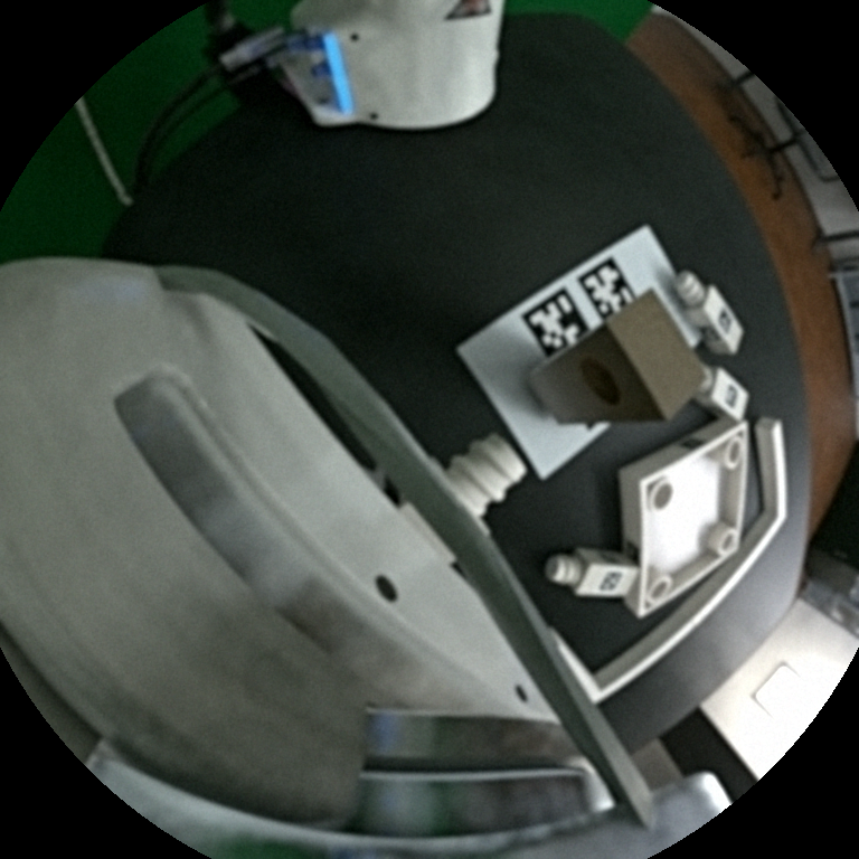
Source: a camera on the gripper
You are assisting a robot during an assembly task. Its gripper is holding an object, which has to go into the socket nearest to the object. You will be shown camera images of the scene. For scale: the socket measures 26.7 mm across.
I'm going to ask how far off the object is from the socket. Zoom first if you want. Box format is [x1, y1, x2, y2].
[310, 240, 640, 570]
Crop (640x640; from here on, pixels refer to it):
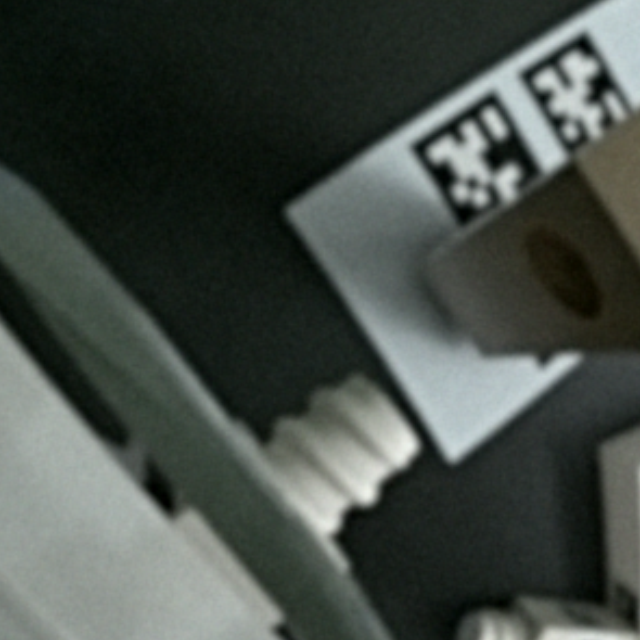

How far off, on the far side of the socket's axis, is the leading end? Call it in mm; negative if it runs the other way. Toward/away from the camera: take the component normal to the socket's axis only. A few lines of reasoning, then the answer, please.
Leading end at (386, 411), socket at (563, 273)
Gap along the axis ≈ 54.2 mm
Pushed straight in, it lands at (575, 263)
Its miss has a component of 16.6 px closer to the camera
Scale that way ≈ 1.94 px/mm
Offset = 16.6 / 1.94 = 8.6 mm
Answer: -8.6

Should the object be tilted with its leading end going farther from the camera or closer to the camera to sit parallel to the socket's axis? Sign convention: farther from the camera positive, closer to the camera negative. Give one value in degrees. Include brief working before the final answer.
If it were straight, the object would be seen about 83° from end-on
It's seen about 82° from end-on
Its tail end leans 83 - 82 = 1° closer to the camera, so its leading end points farther from the camera
Answer: -1

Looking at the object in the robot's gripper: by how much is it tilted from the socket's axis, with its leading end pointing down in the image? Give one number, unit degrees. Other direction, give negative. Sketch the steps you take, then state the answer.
Leading end at (386, 411)
30 mm back along its center line: (271, 503)
If it were straight, that would be at (267, 497)
The difference has a component of 7.2 px down in the image
At about 4.88 px/mm, that's 7.2 / 4.88 = 1.5 mm
Its tail end leans asin(1.5 / 30) = 3° that way, so its leading end points up in the image
Answer: -3

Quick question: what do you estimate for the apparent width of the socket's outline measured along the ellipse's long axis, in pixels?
115 px

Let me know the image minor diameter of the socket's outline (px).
49 px

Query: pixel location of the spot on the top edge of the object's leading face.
(356, 374)

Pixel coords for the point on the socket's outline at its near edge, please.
(583, 256)

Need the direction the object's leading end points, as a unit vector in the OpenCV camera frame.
[0.78, -0.62, -0.01]

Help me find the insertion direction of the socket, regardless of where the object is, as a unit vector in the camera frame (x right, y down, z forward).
[0.81, -0.59, -0.04]

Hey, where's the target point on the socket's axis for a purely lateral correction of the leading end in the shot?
(383, 414)
